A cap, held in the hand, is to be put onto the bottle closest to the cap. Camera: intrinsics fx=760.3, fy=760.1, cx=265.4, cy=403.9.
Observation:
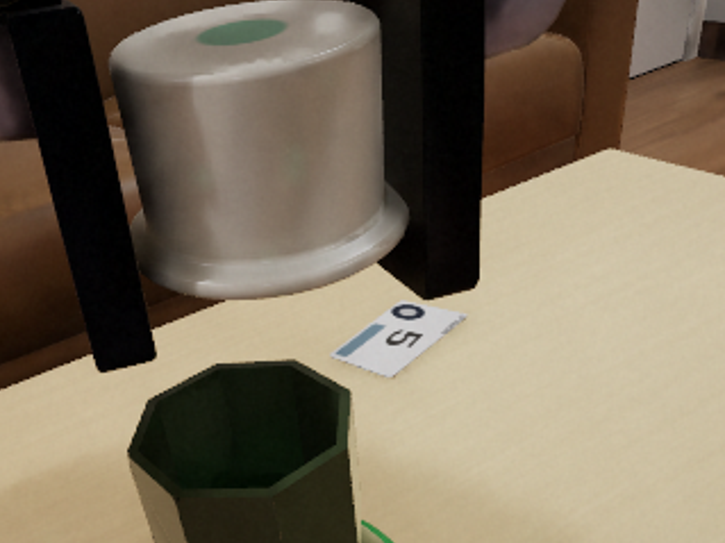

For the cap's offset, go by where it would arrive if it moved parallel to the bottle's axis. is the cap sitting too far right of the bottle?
yes
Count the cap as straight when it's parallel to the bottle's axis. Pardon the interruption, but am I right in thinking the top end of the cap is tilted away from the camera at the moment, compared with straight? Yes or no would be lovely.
No
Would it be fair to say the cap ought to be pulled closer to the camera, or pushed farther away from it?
pulled
